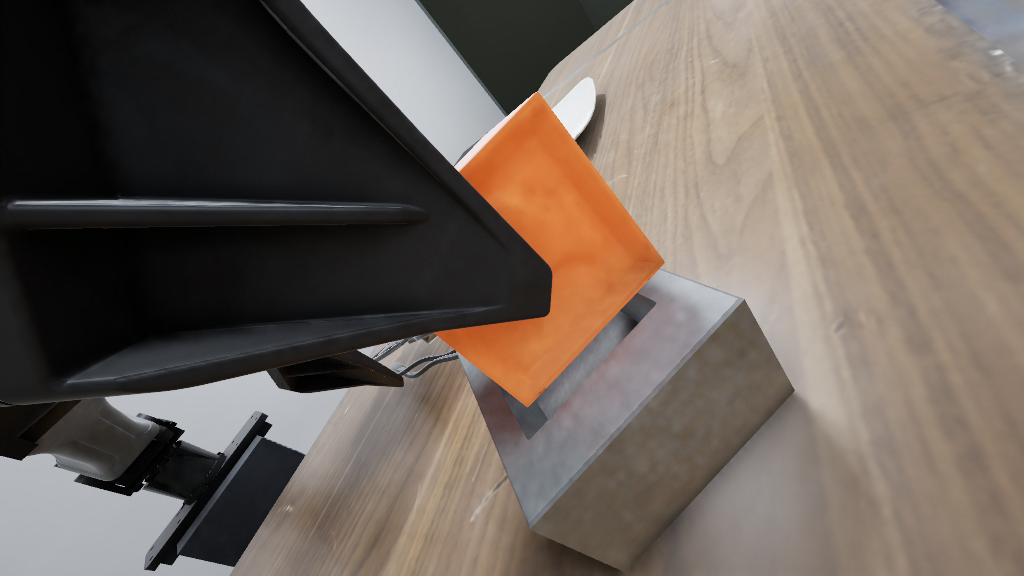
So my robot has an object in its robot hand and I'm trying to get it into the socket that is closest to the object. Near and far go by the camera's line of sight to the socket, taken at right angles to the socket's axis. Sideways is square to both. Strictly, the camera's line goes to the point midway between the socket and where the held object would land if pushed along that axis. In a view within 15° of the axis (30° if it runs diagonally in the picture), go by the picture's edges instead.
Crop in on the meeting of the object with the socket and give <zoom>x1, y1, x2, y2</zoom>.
<zoom>440, 110, 900, 570</zoom>
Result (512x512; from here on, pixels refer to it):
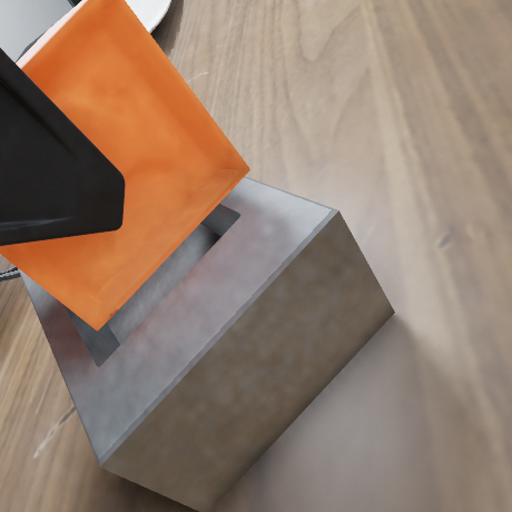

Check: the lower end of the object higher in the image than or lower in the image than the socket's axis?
Higher

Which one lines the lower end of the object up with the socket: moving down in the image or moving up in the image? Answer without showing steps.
Down

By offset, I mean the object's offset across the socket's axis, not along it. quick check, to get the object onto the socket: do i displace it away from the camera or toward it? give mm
away from the camera, 3.9 mm

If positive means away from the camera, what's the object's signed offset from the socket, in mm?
-3.9 mm

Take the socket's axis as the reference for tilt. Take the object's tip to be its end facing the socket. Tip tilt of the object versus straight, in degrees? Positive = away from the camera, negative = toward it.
-6°

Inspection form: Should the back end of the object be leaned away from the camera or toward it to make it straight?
The back end should be leaned 6° toward the camera.
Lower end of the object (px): [130, 218]
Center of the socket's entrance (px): [123, 246]
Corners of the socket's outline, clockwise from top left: [140, 164], [242, 214], [98, 368], [43, 267]
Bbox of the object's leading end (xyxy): [51, 144, 252, 333]
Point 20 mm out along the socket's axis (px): [84, 210]
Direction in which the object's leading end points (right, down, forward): [0.67, 0.65, 0.37]
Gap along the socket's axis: 8.6 mm
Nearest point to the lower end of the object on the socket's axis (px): [107, 231]
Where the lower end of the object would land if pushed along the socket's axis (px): [146, 234]
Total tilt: 6°
